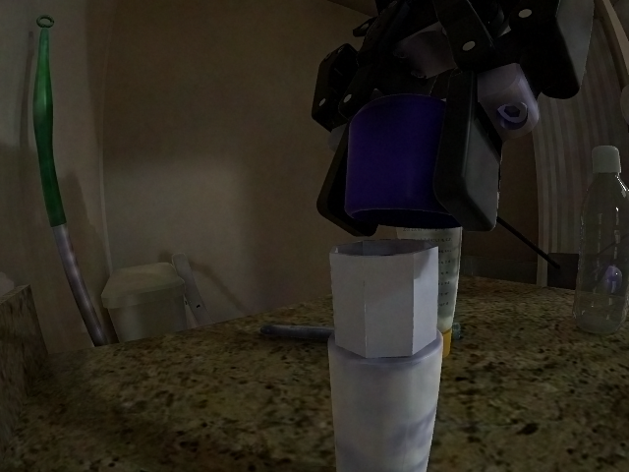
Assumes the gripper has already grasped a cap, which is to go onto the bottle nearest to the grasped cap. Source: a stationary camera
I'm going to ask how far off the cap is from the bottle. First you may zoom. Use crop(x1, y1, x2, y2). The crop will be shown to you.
crop(250, 0, 560, 310)
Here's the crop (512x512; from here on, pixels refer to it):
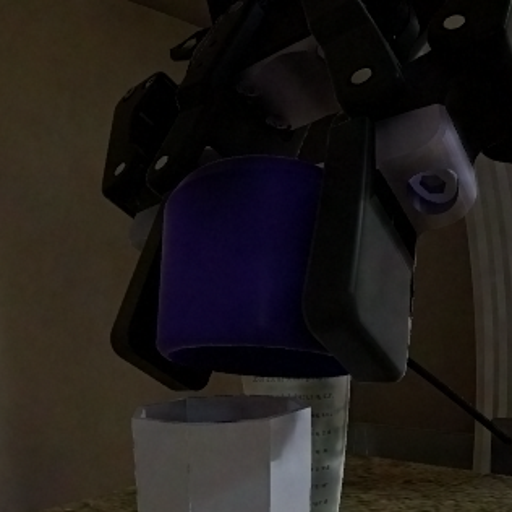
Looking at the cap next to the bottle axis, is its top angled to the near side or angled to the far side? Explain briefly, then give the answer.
If it were straight, the cap would be seen about 85° from end-on
It's seen about 98° from end-on
Its top leans 98 - 85 = 13° to the far side, so its lower end points to the near side
So: far side
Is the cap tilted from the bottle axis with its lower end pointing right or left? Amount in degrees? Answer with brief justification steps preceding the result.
Lower end at [263, 365]
30 mm back along its center line: [267, 200]
If it were straight, that would be at [247, 188]
The difference has a component of 20.0 px right
At about 5.64 px/mm, that's 20.0 / 5.64 = 3.5 mm
Its top leans asin(3.5 / 30) = 7° that way, so its lower end points left
So: 7° left
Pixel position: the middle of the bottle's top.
[219, 407]
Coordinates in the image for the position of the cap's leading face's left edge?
[157, 358]
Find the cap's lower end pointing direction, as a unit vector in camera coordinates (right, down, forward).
[-0.09, 0.99, -0.07]
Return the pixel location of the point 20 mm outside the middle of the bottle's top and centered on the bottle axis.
[211, 289]
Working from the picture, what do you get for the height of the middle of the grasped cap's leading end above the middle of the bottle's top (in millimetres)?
6.7
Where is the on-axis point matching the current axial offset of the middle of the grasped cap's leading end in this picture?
[217, 367]
